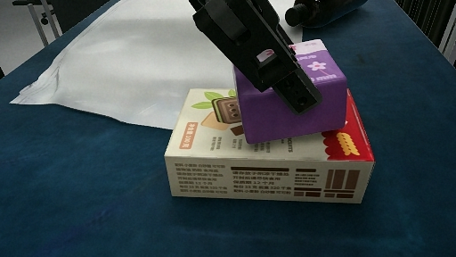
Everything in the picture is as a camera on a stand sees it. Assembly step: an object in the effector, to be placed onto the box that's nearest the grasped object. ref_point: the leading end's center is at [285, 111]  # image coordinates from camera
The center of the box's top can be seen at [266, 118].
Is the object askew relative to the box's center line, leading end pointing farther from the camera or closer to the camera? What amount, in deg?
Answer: Farther, 2°

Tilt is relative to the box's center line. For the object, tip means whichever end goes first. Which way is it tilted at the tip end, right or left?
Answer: right

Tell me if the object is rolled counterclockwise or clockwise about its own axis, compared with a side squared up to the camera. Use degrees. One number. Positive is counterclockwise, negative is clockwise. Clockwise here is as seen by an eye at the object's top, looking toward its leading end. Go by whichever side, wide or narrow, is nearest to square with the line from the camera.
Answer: +7

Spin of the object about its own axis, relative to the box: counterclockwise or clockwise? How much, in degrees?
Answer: Counterclockwise, 9°

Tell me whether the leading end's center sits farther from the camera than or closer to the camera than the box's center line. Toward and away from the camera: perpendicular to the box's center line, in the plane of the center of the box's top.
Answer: Farther
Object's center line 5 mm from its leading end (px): [284, 106]
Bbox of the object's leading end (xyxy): [237, 81, 345, 147]
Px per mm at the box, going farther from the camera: 0.7
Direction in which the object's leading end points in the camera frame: [0.19, 0.77, 0.61]
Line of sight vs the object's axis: 54°
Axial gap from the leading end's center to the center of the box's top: 6.1 mm
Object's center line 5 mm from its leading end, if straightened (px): [285, 106]
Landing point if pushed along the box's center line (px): [285, 117]
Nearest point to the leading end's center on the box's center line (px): [266, 112]
